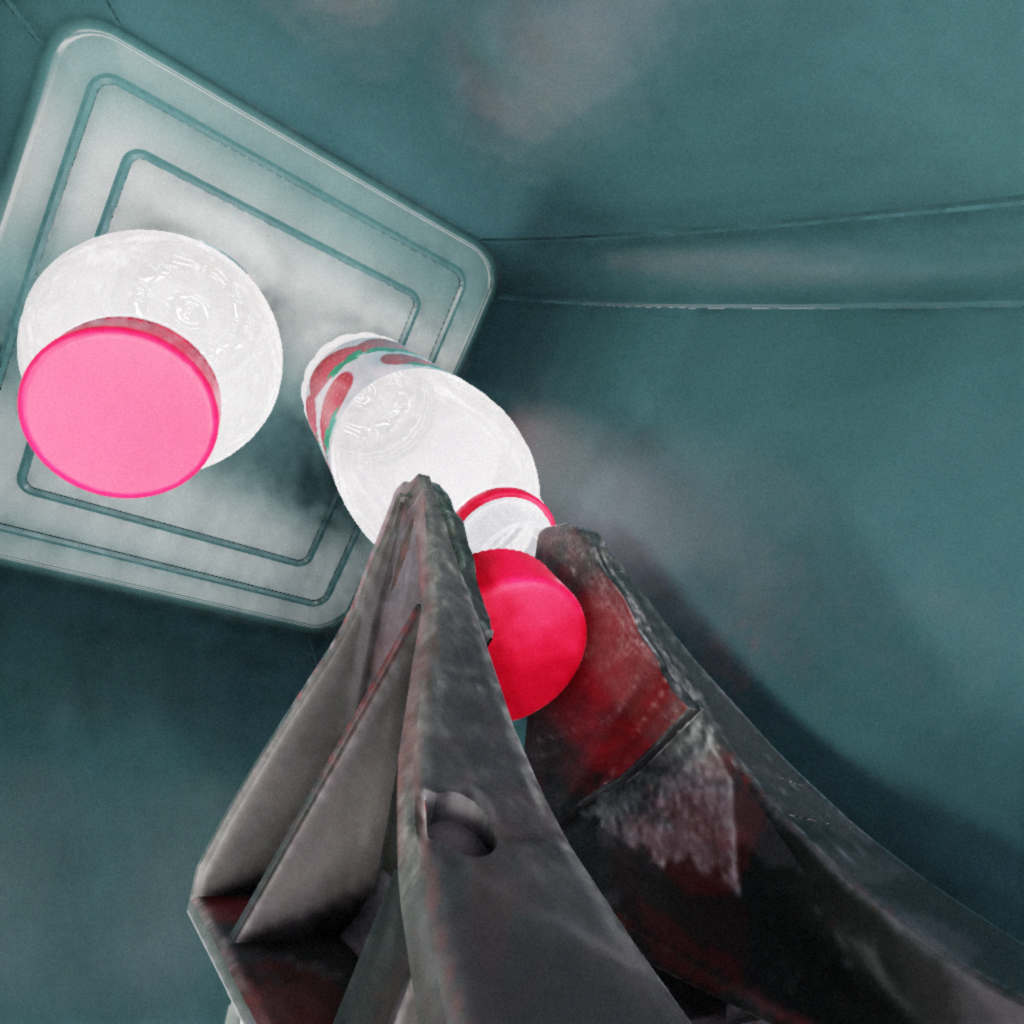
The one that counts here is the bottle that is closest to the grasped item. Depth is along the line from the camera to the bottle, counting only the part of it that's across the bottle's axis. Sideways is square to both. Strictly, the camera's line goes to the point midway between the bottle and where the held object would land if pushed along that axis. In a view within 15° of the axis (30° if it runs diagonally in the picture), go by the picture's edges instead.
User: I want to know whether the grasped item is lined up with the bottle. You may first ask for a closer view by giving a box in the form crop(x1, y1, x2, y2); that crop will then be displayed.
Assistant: crop(250, 400, 650, 800)
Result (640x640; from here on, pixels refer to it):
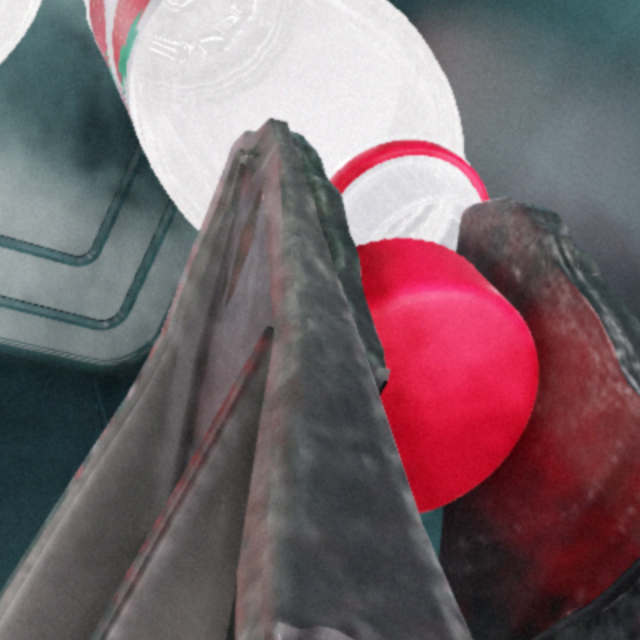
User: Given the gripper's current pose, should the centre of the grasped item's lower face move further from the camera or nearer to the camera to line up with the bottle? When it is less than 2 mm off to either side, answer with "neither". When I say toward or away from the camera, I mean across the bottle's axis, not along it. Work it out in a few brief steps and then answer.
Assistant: Leading end at [383, 353], bottle at [434, 269]
Gap along the axis ≈ 24.2 mm
Pushed straight on, it lands at [326, 272]
Its miss has a component of 66.2 px nearer to the camera
Scale that way ≈ 5.64 px/mm
Offset = 66.2 / 5.64 = 11.7 mm
So: further
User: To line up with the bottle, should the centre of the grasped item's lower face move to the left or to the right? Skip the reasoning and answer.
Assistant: right
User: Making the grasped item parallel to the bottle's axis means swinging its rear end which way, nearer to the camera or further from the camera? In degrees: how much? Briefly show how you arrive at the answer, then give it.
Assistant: Leading end at [383, 353]
10 mm back along its center line: [413, 392]
If it were straight, that would be at [412, 394]
The difference has a component of 0.7 px nearer to the camera
At about 6.68 px/mm, that's 0.7 / 6.68 = 0.1 mm
Its rear end leans asin(0.1 / 10) = 1° that way, so its leading end points further from the camera
So: 1 degree further
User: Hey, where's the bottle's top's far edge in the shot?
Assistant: [474, 320]
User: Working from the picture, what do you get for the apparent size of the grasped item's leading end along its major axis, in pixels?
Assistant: 253
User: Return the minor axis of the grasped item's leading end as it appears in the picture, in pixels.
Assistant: 205
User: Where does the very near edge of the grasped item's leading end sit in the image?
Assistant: [311, 270]
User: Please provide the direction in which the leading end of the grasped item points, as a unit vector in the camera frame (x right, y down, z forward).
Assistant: [-0.38, -0.33, 0.86]
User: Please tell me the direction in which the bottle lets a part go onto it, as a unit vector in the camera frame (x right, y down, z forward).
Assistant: [-0.37, -0.35, 0.86]
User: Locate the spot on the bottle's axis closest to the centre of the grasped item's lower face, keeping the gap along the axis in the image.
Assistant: [504, 345]
